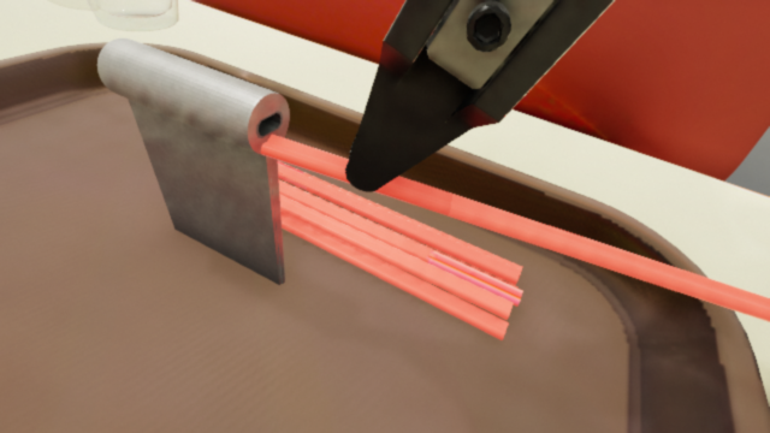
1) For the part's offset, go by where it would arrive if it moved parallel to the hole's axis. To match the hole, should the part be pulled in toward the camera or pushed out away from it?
Pushed out
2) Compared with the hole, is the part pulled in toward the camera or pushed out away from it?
Pulled in
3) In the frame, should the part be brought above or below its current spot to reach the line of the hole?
Above
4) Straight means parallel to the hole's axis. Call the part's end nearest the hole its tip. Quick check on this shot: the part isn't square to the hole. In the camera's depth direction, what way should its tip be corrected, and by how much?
Away from the camera, 16°
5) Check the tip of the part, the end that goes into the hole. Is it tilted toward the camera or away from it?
Toward the camera
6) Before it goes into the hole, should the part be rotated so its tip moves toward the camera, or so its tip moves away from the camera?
It should be rotated so its tip moves away from the camera.
